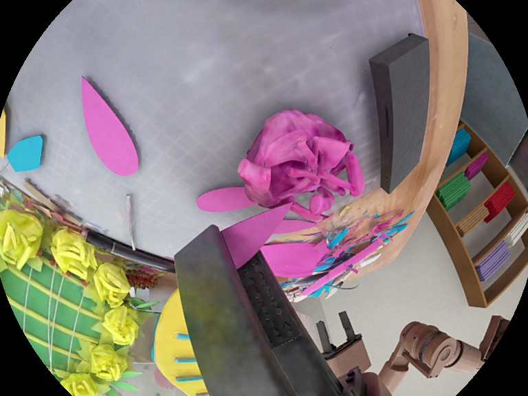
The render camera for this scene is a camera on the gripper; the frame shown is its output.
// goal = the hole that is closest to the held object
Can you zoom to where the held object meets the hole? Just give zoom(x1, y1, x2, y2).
zoom(190, 50, 430, 290)
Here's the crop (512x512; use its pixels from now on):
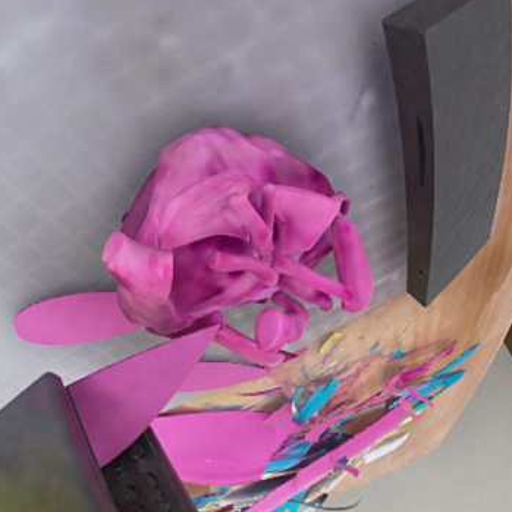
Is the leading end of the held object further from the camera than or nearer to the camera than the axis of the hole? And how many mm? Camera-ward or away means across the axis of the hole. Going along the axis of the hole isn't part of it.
5.1 mm nearer
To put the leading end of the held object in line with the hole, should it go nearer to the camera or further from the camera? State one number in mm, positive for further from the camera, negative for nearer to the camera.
5.1
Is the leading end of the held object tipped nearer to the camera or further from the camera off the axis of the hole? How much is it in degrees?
1.0 degrees nearer
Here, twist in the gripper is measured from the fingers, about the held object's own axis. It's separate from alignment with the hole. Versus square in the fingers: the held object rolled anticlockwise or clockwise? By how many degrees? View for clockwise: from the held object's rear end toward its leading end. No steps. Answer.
13.9 degrees anticlockwise
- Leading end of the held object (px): [221, 323]
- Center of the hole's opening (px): [421, 152]
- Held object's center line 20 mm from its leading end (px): [144, 383]
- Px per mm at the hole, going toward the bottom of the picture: 4.1
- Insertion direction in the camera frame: [0.77, -0.63, -0.12]
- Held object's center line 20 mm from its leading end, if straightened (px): [145, 384]
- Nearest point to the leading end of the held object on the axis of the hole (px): [222, 324]
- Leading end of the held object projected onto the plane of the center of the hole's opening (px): [429, 142]
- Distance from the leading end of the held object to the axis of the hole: 5.1 mm
